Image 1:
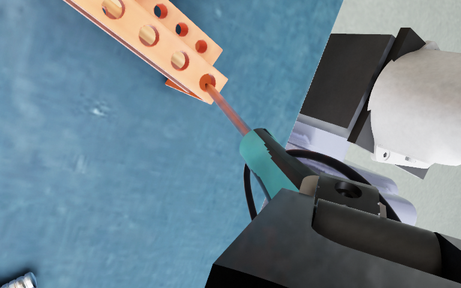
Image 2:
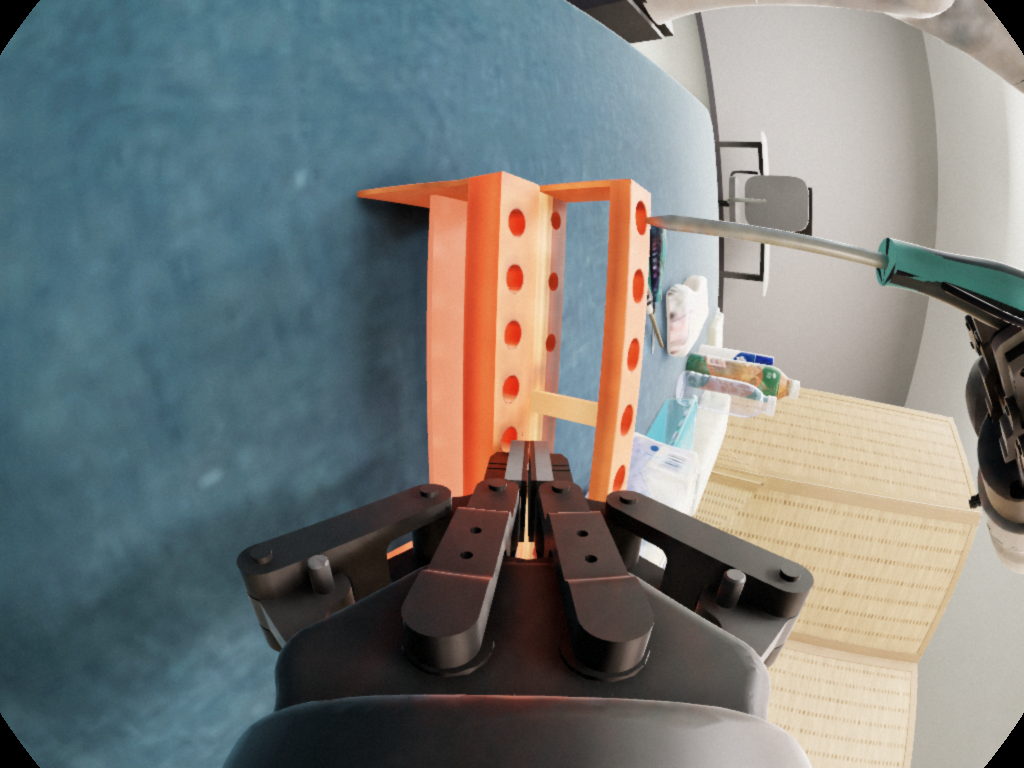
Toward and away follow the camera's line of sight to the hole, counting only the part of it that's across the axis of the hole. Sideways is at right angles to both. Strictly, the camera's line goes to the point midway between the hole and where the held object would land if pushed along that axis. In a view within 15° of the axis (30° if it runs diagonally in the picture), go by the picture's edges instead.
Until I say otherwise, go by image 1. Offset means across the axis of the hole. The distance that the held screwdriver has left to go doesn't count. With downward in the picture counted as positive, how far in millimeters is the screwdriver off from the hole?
+1.4 mm
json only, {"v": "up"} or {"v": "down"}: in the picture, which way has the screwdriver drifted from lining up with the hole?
{"v": "down"}
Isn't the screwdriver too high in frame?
No
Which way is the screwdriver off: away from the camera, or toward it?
toward
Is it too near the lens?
Yes
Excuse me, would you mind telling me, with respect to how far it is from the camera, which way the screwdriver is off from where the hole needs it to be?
Too near the camera
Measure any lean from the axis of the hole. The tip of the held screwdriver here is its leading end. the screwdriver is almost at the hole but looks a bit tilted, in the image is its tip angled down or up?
its tip is angled up.
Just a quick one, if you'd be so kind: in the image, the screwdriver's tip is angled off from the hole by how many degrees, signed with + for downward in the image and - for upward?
-12°
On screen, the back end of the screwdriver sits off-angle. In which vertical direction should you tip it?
Up
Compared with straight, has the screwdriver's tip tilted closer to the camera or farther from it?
Farther from the camera.
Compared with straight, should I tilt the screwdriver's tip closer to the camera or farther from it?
Closer to the camera.
